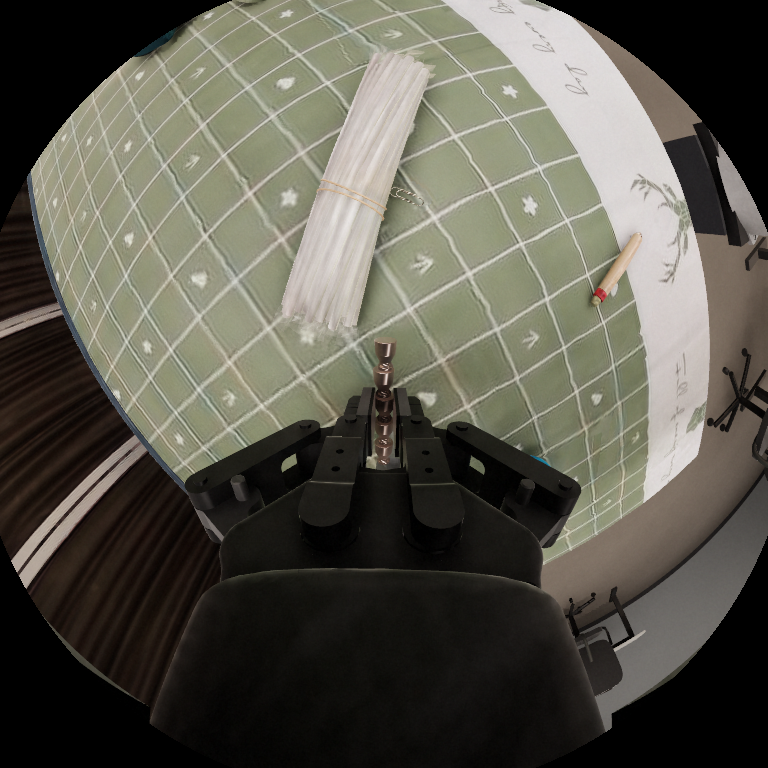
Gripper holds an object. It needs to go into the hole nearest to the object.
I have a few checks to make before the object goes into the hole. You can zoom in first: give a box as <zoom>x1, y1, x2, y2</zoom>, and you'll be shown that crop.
<zoom>330, 400, 430, 500</zoom>
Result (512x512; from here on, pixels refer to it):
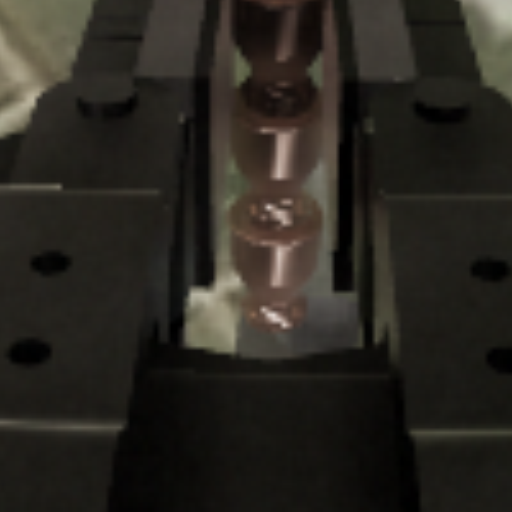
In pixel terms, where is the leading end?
(274, 314)
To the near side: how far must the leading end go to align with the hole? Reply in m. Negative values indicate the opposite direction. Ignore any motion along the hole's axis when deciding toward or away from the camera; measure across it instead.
-0.0017
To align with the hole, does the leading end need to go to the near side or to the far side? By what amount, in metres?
0.0017 m to the far side
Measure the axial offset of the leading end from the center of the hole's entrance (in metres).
0.0037
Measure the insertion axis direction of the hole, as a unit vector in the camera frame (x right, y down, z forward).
[0.07, 0.92, 0.39]
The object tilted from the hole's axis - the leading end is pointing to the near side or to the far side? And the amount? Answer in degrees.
3° to the far side
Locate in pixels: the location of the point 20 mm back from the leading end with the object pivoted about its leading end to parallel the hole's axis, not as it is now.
(262, 182)
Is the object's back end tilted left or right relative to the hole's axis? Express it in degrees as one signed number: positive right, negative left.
5
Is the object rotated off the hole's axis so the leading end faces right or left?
Left
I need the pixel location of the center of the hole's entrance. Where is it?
(322, 324)
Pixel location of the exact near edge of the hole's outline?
(325, 355)
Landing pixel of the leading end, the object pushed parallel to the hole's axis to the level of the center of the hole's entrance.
(276, 336)
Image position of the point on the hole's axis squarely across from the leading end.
(320, 302)
